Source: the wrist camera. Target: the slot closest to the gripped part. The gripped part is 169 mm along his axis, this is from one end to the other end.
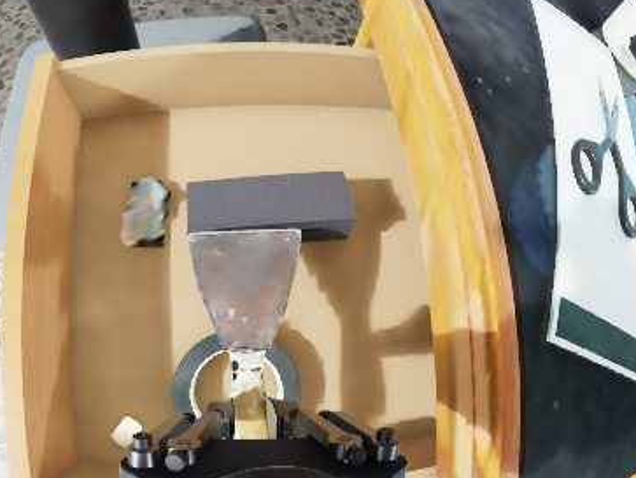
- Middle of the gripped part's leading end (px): (243, 230)
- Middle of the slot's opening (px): (268, 232)
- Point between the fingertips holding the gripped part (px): (249, 401)
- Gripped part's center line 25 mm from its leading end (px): (245, 267)
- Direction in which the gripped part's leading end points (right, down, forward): [-0.03, -0.96, 0.26]
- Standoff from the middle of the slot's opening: 11 mm
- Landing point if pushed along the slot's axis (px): (242, 216)
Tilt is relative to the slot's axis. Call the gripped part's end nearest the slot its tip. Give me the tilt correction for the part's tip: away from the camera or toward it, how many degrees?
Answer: Away from the camera, 8.2°
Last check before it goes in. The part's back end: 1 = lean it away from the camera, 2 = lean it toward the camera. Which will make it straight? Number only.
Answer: 2
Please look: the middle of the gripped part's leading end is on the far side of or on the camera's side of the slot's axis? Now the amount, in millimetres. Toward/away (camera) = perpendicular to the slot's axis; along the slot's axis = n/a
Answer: Unclear from this view: somewhere between 28 mm to the camera's side and 17 mm to the camera's side. A closer look or another angle would help.
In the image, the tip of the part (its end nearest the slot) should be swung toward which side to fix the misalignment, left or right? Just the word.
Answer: left
